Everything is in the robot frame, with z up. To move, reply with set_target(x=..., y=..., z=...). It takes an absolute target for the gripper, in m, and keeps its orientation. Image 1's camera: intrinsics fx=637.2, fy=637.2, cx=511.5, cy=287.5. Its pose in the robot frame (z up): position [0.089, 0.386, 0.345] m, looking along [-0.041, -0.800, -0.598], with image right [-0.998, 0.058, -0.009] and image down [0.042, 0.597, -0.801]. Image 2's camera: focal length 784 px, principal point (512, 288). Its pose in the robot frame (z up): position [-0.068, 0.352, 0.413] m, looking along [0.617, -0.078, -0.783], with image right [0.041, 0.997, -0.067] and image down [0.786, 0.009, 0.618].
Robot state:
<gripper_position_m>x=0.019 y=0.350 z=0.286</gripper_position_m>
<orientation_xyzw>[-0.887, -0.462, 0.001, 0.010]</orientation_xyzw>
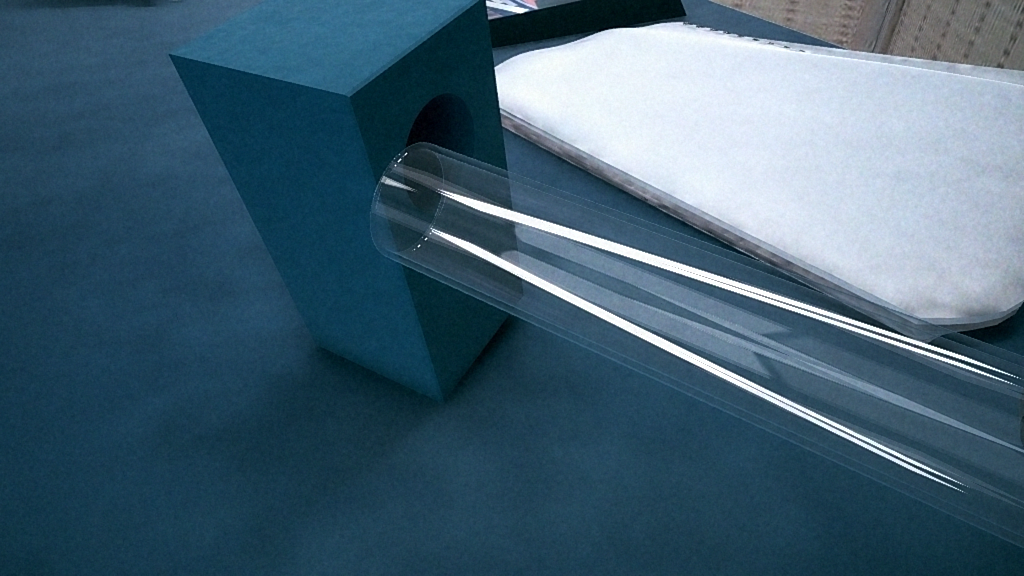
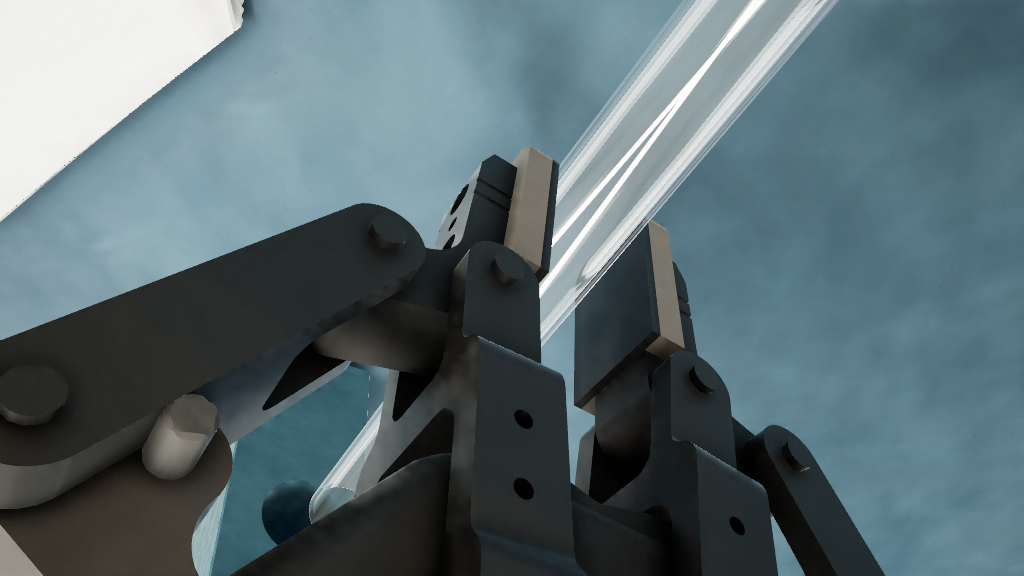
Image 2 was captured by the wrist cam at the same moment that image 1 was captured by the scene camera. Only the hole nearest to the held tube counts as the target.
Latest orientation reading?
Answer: [-0.887, -0.462, 0.001, 0.010]
